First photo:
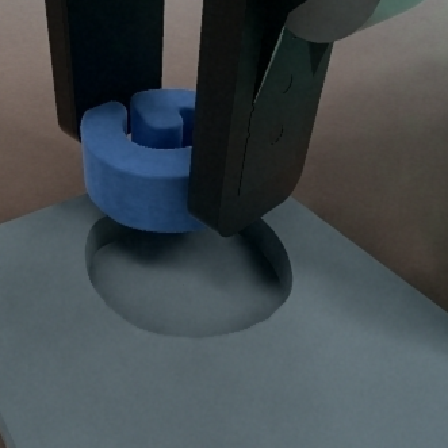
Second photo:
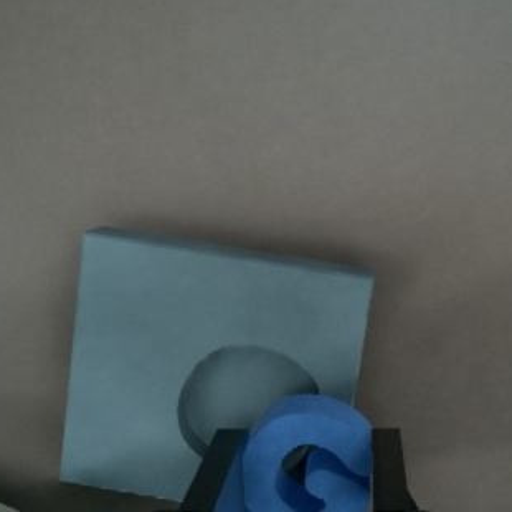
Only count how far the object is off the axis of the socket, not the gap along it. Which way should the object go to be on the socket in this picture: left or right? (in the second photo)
left
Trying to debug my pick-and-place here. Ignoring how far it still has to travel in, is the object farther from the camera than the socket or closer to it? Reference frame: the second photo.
Farther
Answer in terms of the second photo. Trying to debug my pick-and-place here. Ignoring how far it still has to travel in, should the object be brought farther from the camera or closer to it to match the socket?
Closer
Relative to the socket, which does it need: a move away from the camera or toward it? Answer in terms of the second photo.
toward
